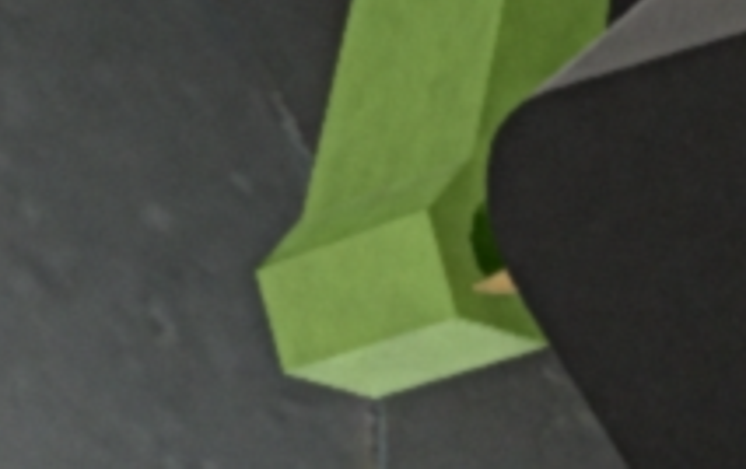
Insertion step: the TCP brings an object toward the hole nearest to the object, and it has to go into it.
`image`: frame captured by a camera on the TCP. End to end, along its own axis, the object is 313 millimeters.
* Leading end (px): (475, 288)
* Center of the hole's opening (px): (517, 239)
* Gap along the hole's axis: 1.0 mm
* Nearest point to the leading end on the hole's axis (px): (524, 237)
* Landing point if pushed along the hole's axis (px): (468, 290)
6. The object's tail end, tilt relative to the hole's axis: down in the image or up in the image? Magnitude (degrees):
Unclear from this view: somewhere between 15° up and 15° down. I'd look again from closer, or from another side.
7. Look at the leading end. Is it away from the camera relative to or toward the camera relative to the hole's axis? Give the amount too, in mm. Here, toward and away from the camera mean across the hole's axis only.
Toward, 6.3 mm
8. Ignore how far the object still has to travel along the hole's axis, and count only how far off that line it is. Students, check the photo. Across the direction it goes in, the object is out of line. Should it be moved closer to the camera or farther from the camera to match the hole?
Farther
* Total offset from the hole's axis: 6.9 mm
